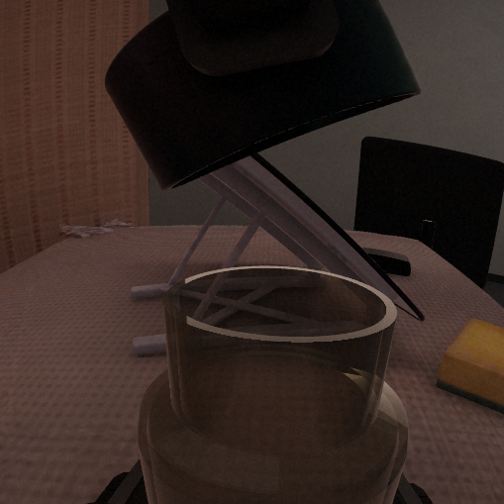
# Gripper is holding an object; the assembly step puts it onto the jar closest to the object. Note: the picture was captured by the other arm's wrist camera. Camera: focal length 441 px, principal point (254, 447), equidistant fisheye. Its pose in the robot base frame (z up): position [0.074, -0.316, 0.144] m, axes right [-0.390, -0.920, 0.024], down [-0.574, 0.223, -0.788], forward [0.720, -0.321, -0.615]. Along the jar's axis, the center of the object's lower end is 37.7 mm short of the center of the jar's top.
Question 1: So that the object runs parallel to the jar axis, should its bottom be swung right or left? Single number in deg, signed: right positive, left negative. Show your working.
Bottom at (289, 135)
10 mm back along its center line: (270, 96)
If it were straight, that would be at (291, 93)
The difference has a component of 20.9 px left
At about 4.76 px/mm, that's 20.9 / 4.76 = 4.4 mm
Its tail end leans asin(4.4 / 10) = 26° that way, so its bottom points right
Answer: -26

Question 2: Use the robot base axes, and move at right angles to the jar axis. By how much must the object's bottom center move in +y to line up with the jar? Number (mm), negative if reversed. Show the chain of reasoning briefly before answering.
Move right ≈ -0.4 mm, along [-0.45, -0.89, 0.00]
Move away from the camera ≈ -0.9 mm, along [0.89, -0.45, 0.00]
y: -0.4 × -0.89 + -0.9 × -0.45 = 0.8 mm
Answer: 0.8

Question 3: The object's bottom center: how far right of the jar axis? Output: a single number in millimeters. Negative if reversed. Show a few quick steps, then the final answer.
Bottom at (289, 135), jar at (280, 294)
Gap along the axis ≈ 37.7 mm
Pushed straight on, it lands at (282, 293)
Its miss has a component of 1.6 px right
Scale that way ≈ 4.2 px/mm
Offset = 1.6 / 4.2 = 0.4 mm
Answer: 0.4

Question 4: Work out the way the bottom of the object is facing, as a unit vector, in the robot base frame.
[-0.19, -0.39, -0.90]

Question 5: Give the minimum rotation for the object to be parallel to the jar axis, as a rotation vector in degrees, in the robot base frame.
[23, -12, 0]

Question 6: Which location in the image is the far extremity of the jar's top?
(282, 266)

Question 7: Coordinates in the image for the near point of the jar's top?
(277, 341)

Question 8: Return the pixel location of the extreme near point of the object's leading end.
(291, 128)

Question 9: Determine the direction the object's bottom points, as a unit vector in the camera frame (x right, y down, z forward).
[0.42, 0.73, 0.54]

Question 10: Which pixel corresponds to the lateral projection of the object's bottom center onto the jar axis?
(288, 135)
